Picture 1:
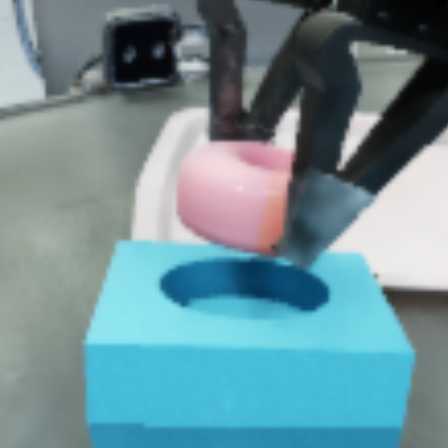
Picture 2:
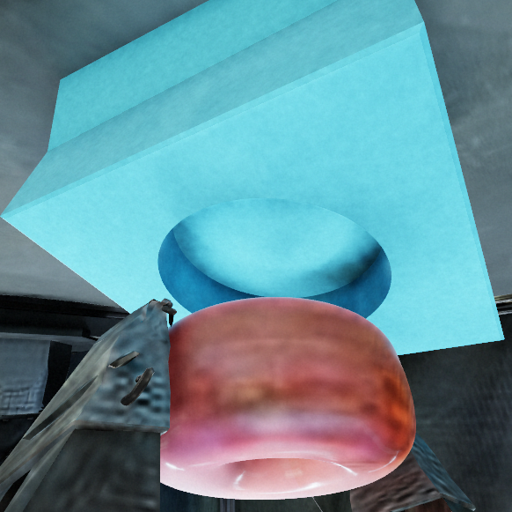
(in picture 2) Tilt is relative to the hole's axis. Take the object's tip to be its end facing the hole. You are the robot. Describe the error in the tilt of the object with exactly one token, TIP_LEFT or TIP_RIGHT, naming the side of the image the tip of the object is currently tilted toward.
TIP_LEFT
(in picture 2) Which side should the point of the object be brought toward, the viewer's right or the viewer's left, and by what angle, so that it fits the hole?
The viewer's right, 6°
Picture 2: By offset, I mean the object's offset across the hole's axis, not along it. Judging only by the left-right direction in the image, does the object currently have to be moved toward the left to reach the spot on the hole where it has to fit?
Yes
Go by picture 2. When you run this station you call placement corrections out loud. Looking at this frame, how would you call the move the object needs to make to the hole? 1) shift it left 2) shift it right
1
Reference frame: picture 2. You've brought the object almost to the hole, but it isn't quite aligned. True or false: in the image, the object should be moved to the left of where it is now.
True
